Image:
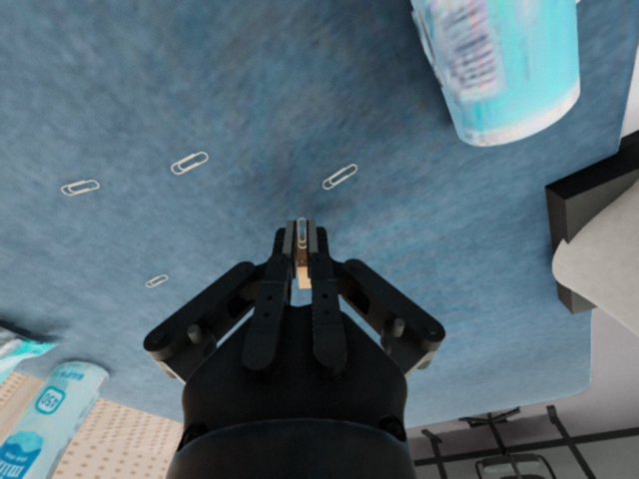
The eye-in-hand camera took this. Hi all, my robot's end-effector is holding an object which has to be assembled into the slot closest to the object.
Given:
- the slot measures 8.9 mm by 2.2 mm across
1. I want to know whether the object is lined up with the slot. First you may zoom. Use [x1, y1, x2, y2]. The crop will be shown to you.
[260, 200, 360, 300]
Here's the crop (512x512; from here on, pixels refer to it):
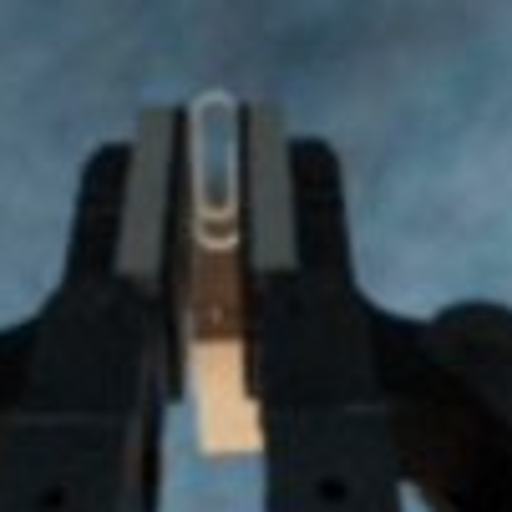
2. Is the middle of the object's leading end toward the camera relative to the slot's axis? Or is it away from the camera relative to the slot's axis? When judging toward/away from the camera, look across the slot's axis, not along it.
away
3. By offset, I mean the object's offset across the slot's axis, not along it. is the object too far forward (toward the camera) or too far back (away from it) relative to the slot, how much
too far back, 4.6 mm
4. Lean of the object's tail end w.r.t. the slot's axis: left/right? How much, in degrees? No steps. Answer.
0.7° right
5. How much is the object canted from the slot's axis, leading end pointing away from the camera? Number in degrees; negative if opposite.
+2.0
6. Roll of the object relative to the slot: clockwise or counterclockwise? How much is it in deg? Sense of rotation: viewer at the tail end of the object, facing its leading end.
Unclear from this view: somewhere between 25.0° clockwise and 9.0° counterclockwise. A closer look or another angle would help.
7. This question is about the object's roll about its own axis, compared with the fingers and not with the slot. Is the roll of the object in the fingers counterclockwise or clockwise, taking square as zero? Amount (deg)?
Hard to tell from this view: somewhere between 20.0° clockwise and 13.0° counterclockwise. A closer look or another angle would help.
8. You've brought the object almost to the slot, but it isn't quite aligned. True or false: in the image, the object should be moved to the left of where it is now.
False
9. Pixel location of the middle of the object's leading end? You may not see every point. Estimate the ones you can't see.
(220, 246)
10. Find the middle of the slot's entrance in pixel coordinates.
(244, 312)
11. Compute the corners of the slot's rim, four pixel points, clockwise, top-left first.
(215, 308), (272, 306), (273, 316), (214, 318)
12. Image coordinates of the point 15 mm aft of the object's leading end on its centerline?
(215, 170)
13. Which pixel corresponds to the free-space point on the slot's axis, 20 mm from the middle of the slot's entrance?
(238, 212)
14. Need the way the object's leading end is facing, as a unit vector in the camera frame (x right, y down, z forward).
[0.00, 0.75, 0.66]
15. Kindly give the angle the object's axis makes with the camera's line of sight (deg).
46.5
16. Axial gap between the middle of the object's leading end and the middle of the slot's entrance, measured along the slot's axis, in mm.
9.6 mm
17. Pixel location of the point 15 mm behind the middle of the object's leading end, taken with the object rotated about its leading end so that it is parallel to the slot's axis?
(214, 168)
